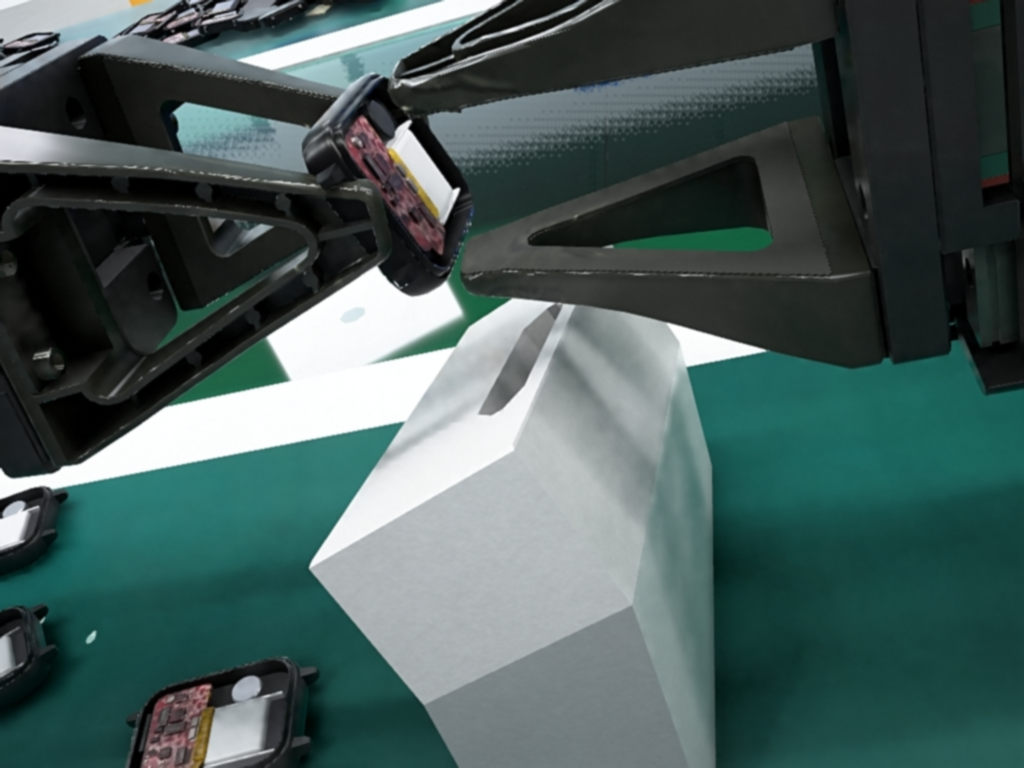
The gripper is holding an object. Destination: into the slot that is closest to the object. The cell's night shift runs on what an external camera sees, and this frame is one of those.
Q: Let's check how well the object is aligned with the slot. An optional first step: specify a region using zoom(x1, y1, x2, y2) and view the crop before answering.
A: zoom(160, 0, 730, 570)
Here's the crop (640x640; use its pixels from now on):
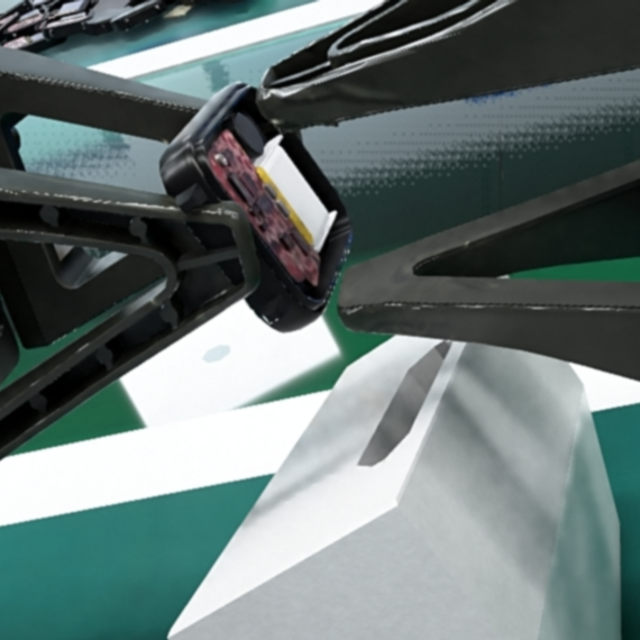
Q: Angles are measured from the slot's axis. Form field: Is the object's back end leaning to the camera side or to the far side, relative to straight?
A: The back end leans 8.9° to the camera side.
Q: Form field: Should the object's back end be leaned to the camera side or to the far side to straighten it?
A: The back end should be leaned 8.9° to the far side.
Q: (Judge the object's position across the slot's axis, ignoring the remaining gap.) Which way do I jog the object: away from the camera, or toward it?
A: toward
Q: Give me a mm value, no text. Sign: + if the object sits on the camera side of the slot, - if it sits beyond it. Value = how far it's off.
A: -2.6
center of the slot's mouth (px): (408, 398)
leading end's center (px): (325, 287)
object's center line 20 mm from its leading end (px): (259, 198)
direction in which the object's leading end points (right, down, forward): [0.56, 0.74, 0.37]
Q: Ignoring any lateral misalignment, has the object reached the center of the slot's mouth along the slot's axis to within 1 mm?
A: no
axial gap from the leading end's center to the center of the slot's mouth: 25.4 mm
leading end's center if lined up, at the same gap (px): (326, 287)
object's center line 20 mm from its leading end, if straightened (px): (258, 197)
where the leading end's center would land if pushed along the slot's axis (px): (406, 396)
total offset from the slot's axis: 2.6 mm
